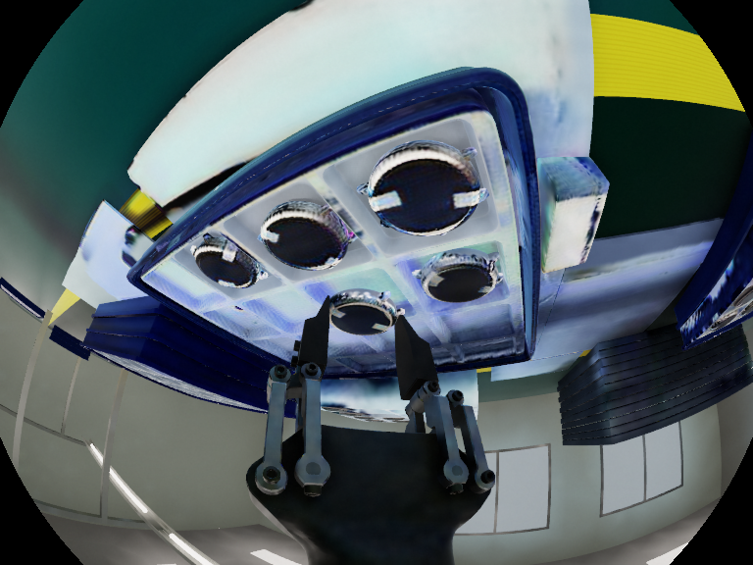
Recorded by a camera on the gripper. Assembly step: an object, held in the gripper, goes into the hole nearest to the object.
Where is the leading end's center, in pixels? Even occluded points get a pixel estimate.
(362, 305)

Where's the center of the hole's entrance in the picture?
(361, 302)

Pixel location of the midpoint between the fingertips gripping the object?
(362, 307)

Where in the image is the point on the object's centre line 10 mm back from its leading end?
(361, 318)

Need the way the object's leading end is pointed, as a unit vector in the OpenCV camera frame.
[0.04, -0.79, 0.61]

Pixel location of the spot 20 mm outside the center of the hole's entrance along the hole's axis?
(358, 330)

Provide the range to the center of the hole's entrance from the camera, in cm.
18.3 cm

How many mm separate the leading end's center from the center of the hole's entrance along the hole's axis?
2.2 mm

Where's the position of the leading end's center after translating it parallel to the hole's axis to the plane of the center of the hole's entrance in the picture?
(362, 302)

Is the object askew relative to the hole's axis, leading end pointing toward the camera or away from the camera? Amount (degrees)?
5° away

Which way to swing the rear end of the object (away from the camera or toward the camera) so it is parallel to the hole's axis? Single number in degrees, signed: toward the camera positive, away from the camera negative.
-5

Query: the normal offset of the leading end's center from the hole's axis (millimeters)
0.4
